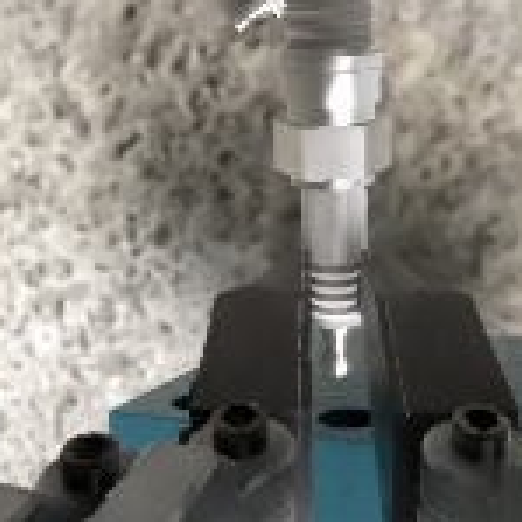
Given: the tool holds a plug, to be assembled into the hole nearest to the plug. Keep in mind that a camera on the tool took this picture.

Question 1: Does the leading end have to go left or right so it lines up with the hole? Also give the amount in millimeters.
right, 2 mm

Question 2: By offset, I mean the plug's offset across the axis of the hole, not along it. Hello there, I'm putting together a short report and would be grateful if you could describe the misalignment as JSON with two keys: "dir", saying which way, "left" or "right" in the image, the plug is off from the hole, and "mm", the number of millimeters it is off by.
{"dir": "left", "mm": 2}

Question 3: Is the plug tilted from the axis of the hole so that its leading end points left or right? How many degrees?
0°

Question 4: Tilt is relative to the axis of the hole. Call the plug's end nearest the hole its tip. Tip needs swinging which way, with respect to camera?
Toward the camera.

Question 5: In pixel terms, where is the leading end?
(337, 368)

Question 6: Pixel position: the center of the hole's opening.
(348, 418)

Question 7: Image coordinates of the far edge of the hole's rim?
(347, 408)

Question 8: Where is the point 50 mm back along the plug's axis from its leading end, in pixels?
(330, 78)

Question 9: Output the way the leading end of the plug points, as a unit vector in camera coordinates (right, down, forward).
[0.04, 0.94, 0.33]

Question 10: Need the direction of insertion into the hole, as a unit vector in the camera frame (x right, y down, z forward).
[0.03, 0.99, 0.11]

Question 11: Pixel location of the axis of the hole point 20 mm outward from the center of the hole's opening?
(345, 306)

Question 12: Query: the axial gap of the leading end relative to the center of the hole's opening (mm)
9 mm

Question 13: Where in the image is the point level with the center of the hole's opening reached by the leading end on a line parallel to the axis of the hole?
(339, 418)

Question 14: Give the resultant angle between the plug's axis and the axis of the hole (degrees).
13°
